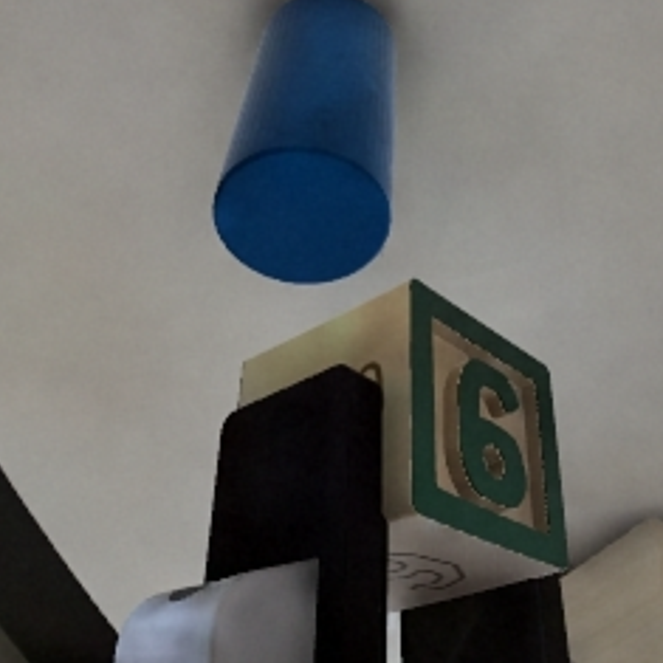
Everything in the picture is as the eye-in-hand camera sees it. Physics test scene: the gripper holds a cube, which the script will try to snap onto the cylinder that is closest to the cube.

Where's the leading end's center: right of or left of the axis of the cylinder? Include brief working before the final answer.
Leading end at (397, 364), cylinder at (300, 222)
Gap along the axis ≈ 29.5 mm
Pushed straight on, it lands at (398, 231)
Its miss has a component of 98.2 px right
Scale that way ≈ 6.2 px/mm
Offset = 98.2 / 6.2 = 15.8 mm
Answer: Right

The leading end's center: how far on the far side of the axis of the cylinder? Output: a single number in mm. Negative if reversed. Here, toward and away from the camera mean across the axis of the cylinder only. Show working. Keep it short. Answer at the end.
Leading end at (397, 364), cylinder at (300, 222)
Gap along the axis ≈ 29.5 mm
Pushed straight on, it lands at (398, 231)
Its miss has a component of 1.7 px away from the camera
Scale that way ≈ 4.85 px/mm
Offset = 1.7 / 4.85 = 0.4 mm
Answer: 0.4

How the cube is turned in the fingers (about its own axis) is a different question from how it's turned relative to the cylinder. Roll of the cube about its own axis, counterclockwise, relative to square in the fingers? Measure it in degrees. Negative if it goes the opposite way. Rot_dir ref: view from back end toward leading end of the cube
0

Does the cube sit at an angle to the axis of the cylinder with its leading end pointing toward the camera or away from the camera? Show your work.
Leading end at (397, 364)
30 mm back along its center line: (397, 572)
If it were straight, that would be at (396, 550)
The difference has a component of 27.4 px away from the camera
At about 4.28 px/mm, that's 27.4 / 4.28 = 6.4 mm
Its back end leans asin(6.4 / 30) = 12° that way, so its leading end points toward the camera
Answer: Toward

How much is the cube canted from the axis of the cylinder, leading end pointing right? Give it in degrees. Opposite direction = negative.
-1

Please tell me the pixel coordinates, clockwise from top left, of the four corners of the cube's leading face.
(243, 357), (411, 273), (549, 367), (387, 433)

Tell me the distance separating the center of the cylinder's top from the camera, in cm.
14.9 cm

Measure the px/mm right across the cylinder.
6.2

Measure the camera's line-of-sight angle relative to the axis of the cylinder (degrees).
38°
